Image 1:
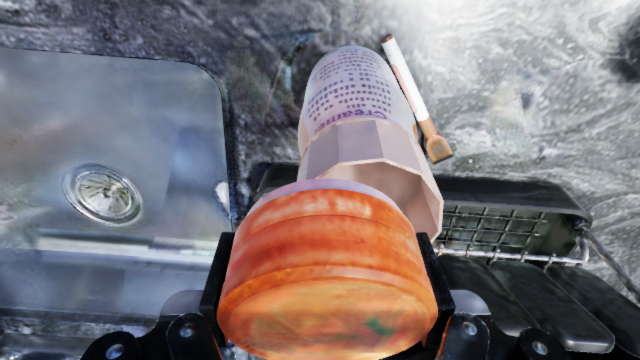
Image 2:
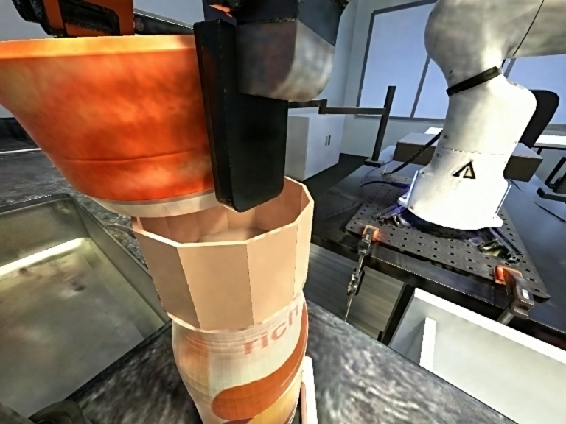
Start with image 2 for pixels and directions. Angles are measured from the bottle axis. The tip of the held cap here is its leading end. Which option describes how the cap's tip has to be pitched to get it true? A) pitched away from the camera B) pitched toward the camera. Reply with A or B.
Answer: B
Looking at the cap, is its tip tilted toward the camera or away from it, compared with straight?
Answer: away
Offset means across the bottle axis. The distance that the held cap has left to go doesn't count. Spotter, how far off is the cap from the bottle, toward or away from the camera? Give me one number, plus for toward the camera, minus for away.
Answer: -14 mm
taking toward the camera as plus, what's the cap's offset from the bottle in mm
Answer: -14 mm
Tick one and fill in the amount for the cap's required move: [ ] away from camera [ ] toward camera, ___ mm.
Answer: Toward camera, 14 mm
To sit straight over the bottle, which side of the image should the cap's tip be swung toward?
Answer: Left
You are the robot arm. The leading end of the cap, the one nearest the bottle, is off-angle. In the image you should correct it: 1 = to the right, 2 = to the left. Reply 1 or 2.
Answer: 2
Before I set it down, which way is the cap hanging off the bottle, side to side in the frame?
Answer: Left
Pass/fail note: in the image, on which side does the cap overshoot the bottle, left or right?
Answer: Left
